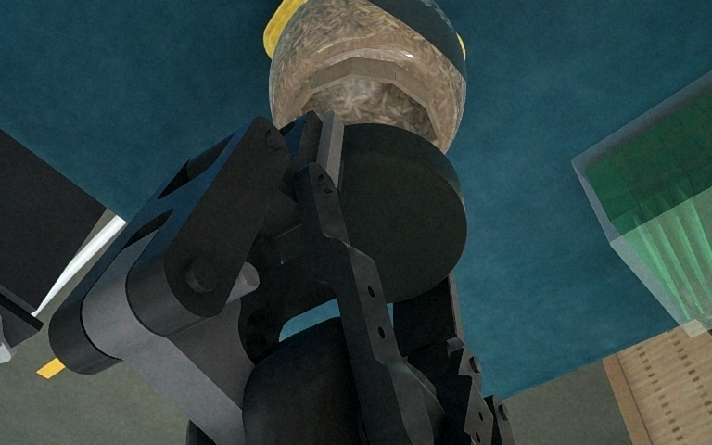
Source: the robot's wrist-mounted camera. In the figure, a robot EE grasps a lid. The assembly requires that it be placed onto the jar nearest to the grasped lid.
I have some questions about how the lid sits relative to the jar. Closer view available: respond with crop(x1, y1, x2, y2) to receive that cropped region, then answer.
crop(220, 50, 550, 380)
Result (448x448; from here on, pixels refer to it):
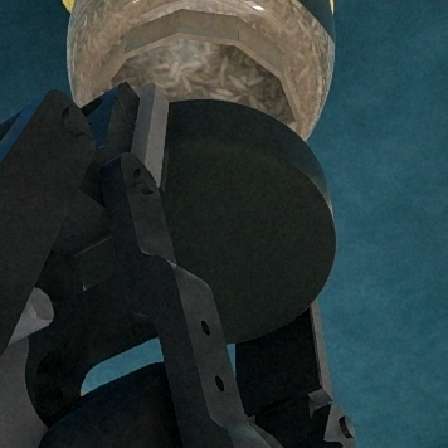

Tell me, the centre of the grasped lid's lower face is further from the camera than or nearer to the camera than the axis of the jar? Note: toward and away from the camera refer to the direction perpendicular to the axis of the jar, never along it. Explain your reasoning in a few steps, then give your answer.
Leading end at x=203, y=206, jar at x=194, y=135
Gap along the axis ≈ 16.9 mm
Pushed straight on, it lands at x=205, y=171
Its miss has a component of 35.1 px further from the camera
Scale that way ≈ 3.2 px/mm
Offset = 35.1 / 3.2 = 11.0 mm
Final answer: further

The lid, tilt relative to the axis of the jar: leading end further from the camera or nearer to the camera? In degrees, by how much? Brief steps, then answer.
Leading end at x=203, y=206
10 mm back along its center line: x=202, y=230
If it were straight, that would be at x=202, y=230
The difference has a component of 0.5 px further from the camera
At about 3.26 px/mm, that's 0.5 / 3.26 = 0.2 mm
Its tail end leans asin(0.2 / 10) = 1° that way, so its leading end points nearer to the camera
Final answer: nearer, 1 degree

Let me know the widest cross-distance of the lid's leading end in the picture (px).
248 px

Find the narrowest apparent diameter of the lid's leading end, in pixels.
200 px

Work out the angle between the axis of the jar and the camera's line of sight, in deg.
30 degrees

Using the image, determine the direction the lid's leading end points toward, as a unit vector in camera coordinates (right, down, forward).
[0.05, -0.62, 0.79]

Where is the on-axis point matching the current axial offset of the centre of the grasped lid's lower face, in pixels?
x=191, y=169

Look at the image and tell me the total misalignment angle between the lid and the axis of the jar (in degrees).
1 degree
